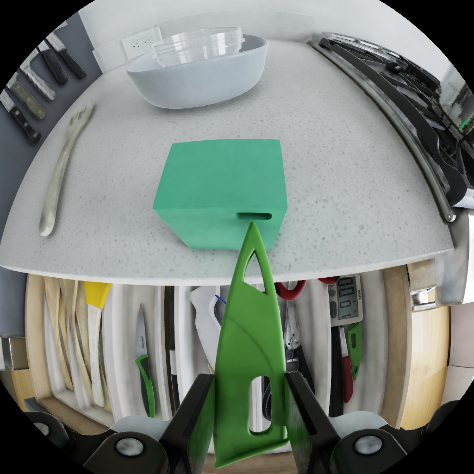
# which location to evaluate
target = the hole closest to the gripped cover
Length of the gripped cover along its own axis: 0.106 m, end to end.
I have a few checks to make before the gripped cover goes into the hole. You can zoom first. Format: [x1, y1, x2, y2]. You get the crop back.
[210, 190, 360, 340]
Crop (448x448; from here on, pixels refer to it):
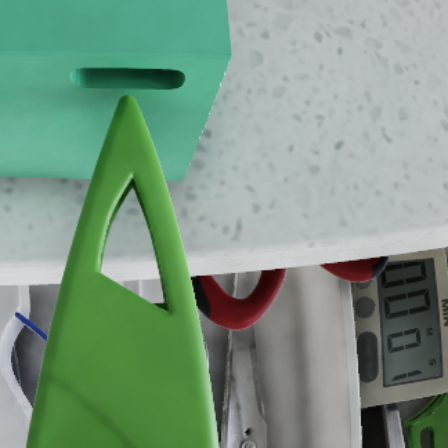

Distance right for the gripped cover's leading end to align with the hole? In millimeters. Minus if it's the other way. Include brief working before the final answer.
Leading end at (127, 102), hole at (127, 78)
Gap along the axis ≈ 1.3 mm
Pushed straight in, it lands at (128, 94)
Its miss has a component of 0.5 px right
Scale that way ≈ 7.14 px/mm
Offset = 0.5 / 7.14 = 0.1 mm
Answer: -0.1

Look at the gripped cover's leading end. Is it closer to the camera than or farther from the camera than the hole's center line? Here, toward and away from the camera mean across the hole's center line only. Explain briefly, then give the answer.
Leading end at (127, 102), hole at (127, 78)
Gap along the axis ≈ 1.3 mm
Pushed straight in, it lands at (128, 94)
Its miss has a component of 15.3 px farther from the camera
Scale that way ≈ 3.08 px/mm
Offset = 15.3 / 3.08 = 5.0 mm
Answer: farther

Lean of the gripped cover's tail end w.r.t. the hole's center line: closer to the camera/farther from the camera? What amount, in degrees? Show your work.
If it were straight, the gripped cover would be seen about 66° from end-on
It's seen about 60° from end-on
Its tail end leans 66 - 60 = 6° closer to the camera, so its leading end points farther from the camera
Answer: 6° closer
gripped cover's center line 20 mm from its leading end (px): (124, 236)
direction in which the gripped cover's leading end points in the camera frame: [0.06, -0.90, 0.44]
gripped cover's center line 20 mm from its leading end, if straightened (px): (125, 240)
